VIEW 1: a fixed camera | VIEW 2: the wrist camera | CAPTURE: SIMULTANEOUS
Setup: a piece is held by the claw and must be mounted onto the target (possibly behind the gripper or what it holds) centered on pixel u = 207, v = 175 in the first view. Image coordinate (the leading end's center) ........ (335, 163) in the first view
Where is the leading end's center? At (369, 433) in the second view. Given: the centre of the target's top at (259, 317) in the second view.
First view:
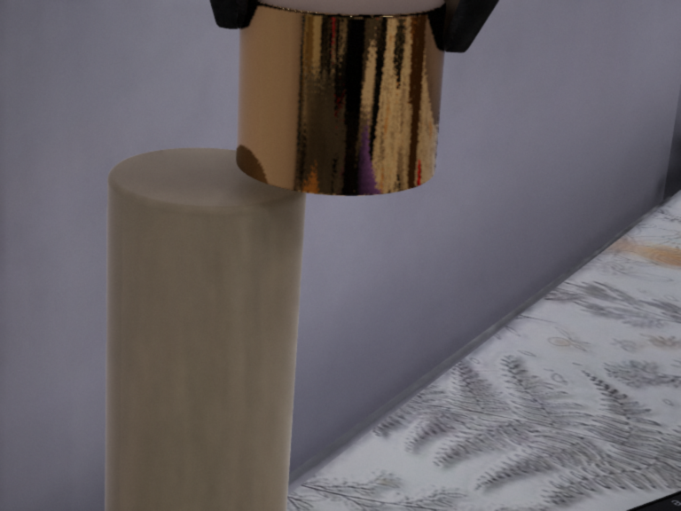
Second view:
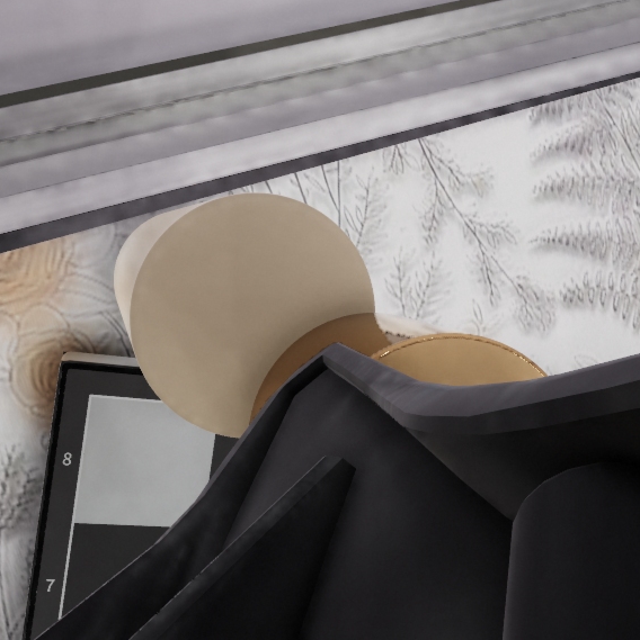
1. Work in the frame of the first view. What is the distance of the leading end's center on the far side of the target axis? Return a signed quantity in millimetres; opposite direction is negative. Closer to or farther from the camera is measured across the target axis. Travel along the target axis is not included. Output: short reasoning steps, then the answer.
Leading end at (335, 163), target at (207, 175)
Gap along the axis ≈ 5.2 mm
Pushed straight on, it lands at (334, 186)
Its miss has a component of 4.9 px toward the camera
Scale that way ≈ 1.45 px/mm
Offset = 4.9 / 1.45 = 3.4 mm
Answer: -3.4
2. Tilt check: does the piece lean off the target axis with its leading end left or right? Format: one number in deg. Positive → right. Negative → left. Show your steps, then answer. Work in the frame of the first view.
Leading end at (335, 163)
30 mm back along its center line: (343, 24)
If it were straight, that would be at (345, 25)
The difference has a component of 2.7 px left
At about 4.85 px/mm, that's 2.7 / 4.85 = 0.6 mm
Its rear end leans asin(0.6 / 30) = 1° that way, so its leading end points right
Answer: 1
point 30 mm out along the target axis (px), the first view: (212, 38)
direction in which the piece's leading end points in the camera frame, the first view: [-0.05, 0.93, 0.36]
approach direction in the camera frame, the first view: [-0.07, 0.93, 0.36]
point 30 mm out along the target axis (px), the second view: (298, 337)
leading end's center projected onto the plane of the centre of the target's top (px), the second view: (360, 427)
